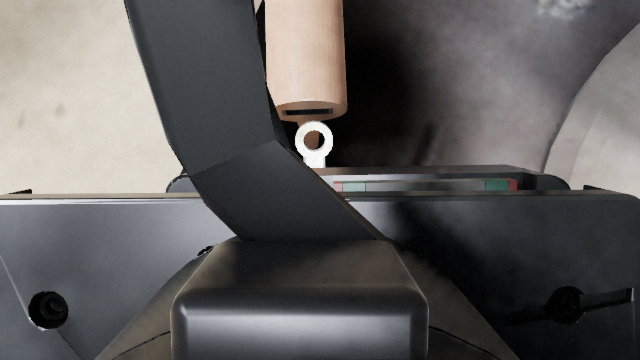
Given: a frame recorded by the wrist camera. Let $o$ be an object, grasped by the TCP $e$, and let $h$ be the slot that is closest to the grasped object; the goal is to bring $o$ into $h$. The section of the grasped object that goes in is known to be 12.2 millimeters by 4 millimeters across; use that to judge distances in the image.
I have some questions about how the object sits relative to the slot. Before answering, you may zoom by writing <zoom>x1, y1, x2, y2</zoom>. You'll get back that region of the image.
<zoom>250, 70, 360, 180</zoom>
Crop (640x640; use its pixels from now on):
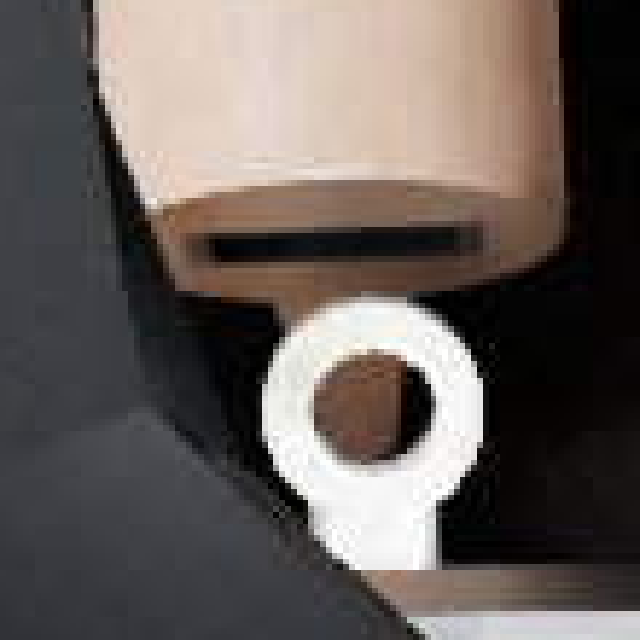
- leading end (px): [371, 298]
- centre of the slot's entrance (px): [335, 245]
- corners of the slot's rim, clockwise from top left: [203, 236], [463, 225], [462, 253], [211, 263]
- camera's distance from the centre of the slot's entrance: 16.1 cm
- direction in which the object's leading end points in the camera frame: [-0.02, -0.97, -0.24]
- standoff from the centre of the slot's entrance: 1.7 mm
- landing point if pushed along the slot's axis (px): [370, 268]

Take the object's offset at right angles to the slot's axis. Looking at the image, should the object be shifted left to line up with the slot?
Yes

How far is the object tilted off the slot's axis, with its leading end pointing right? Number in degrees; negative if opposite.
1

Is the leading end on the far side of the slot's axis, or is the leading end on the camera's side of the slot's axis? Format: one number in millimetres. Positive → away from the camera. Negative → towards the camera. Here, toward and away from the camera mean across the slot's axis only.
5.2

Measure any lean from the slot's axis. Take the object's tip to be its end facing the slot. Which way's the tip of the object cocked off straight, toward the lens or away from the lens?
Toward

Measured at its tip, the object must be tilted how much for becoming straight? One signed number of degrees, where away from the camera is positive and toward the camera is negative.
+21°
